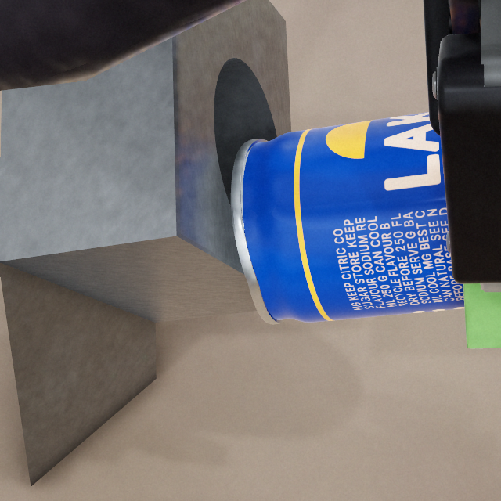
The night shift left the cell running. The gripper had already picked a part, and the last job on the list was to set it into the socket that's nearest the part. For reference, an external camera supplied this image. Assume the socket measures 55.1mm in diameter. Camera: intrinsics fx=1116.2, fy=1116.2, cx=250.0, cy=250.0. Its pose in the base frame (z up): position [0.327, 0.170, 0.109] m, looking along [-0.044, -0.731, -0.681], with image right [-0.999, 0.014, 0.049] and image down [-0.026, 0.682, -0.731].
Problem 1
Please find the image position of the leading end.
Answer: [258, 232]

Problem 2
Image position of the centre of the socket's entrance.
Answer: [250, 152]

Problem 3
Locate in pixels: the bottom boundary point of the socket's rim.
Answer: [265, 246]

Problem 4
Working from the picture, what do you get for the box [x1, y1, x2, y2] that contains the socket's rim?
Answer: [214, 58, 282, 246]

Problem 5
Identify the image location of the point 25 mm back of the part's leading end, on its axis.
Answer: [344, 221]

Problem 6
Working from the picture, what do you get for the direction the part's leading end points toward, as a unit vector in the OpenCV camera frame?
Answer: [-0.95, 0.11, 0.29]

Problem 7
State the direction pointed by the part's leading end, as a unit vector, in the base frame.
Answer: [0.93, -0.15, -0.33]

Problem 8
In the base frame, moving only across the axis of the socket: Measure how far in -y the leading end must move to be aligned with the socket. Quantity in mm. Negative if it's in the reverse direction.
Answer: +23

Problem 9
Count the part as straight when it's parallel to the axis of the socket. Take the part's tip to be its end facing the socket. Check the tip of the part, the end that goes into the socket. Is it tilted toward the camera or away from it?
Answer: Toward the camera

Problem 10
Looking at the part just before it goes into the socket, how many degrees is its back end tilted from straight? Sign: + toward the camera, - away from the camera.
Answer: -3°

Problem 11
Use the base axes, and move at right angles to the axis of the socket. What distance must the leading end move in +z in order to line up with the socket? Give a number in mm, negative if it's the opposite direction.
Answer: +11

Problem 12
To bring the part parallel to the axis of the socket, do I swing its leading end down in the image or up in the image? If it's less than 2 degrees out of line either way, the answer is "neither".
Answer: neither

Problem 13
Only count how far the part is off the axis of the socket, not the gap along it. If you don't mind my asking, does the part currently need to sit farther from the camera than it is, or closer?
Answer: farther

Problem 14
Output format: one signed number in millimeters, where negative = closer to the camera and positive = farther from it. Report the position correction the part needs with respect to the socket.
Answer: 11

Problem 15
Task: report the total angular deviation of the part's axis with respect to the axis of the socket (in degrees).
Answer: 3 degrees
